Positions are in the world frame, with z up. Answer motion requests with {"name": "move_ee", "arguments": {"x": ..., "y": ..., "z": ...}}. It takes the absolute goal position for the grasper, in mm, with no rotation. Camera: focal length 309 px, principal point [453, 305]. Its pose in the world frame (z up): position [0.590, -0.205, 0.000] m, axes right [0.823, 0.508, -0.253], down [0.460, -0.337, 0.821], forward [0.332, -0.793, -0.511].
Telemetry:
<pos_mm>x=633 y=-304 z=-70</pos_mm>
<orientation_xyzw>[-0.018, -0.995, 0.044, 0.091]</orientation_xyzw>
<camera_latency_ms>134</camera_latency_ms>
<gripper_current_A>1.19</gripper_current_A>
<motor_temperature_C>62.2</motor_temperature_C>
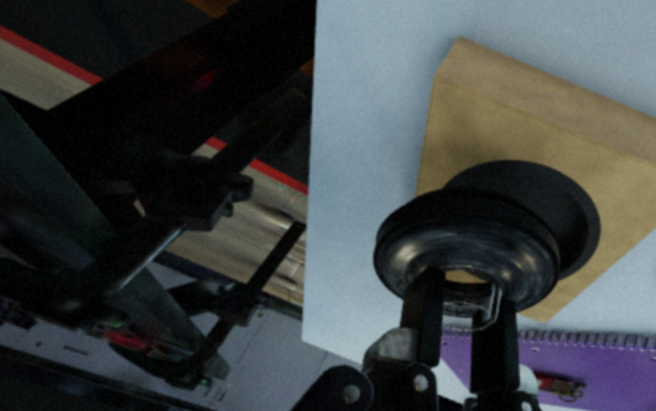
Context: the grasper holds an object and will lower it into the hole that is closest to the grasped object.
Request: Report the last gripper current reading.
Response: 1.19 A
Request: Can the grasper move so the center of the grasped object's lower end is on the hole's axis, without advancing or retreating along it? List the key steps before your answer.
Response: Now at x=633 y=-304 z=-70
Move by x=25 y=-8 z=0
x: 633 + 25 = 658
y: -304 - 8 = -312
z: -70 + 0 = -70
Answer: {"name": "move_ee", "arguments": {"x": 658, "y": -312, "z": -70}}
